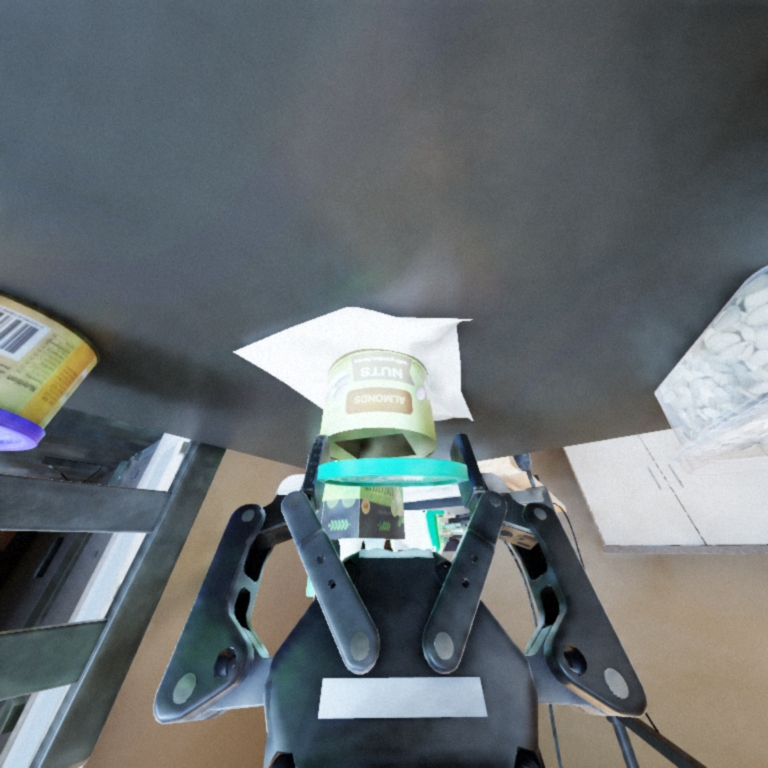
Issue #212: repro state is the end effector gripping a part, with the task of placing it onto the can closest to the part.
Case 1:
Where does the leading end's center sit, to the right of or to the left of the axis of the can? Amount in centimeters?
Right, 0.86 cm

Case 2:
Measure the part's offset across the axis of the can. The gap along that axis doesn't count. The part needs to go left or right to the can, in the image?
Left

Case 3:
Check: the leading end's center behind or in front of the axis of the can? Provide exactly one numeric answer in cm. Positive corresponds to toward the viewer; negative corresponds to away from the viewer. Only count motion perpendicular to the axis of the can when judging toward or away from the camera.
1.98

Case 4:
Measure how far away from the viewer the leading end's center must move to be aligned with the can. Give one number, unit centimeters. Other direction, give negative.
1.98

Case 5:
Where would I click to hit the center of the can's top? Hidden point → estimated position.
[378, 449]

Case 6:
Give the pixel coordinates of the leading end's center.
[391, 469]

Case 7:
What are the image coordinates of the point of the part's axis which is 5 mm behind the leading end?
[391, 478]

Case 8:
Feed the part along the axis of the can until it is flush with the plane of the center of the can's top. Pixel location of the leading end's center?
[390, 438]

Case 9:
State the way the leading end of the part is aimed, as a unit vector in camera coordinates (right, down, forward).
[0.00, -0.90, 0.44]

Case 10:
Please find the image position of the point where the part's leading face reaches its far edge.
[390, 476]

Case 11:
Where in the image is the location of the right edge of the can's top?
[436, 448]

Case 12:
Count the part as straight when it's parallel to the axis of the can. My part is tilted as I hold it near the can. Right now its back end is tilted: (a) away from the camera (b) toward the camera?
a

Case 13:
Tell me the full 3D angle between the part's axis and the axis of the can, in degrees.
7°
